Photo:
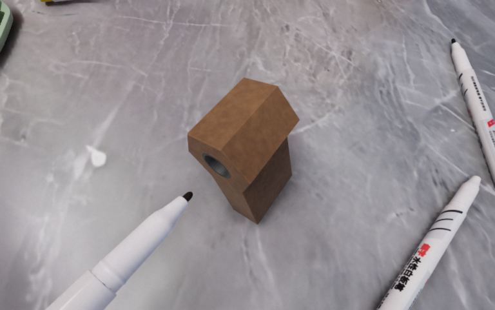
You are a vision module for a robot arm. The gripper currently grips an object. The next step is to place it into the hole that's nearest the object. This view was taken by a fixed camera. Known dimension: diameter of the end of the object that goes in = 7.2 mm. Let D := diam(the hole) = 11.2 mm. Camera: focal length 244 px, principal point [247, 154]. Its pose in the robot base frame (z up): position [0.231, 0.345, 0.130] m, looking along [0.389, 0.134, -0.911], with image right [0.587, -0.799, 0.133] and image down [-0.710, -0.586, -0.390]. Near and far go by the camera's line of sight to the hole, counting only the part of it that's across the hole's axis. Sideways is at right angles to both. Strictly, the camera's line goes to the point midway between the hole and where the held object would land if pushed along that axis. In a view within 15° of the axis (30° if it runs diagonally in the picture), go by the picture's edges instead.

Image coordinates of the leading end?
[191, 192]

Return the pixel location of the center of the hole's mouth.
[216, 166]

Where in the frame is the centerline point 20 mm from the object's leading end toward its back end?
[144, 240]

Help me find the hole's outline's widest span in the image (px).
31

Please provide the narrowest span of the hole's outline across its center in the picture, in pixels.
9

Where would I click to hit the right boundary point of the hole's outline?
[227, 176]

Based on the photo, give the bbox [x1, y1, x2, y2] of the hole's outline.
[204, 155, 228, 176]

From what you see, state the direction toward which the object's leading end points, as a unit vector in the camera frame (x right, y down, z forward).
[0.55, -0.60, 0.58]

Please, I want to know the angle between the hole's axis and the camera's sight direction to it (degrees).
74

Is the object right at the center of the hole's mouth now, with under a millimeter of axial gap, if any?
No

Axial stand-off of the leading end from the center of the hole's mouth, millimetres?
13.1 mm

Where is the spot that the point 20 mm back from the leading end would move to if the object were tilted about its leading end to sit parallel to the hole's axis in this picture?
[147, 243]

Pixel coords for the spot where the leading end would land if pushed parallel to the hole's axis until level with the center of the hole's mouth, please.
[216, 163]

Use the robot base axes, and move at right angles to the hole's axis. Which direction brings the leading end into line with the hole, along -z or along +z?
-z

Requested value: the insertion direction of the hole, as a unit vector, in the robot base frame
[1.00, 0.00, 0.00]

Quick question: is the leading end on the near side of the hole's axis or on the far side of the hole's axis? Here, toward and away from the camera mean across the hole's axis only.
Near side

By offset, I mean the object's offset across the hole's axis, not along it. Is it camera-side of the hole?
Yes.

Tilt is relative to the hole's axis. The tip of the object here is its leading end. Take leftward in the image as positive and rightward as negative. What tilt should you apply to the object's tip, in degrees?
3°

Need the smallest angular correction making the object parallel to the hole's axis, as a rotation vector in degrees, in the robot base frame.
[0, -13, 1]

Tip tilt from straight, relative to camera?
12° away from the camera.

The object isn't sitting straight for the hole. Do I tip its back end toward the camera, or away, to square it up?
Away
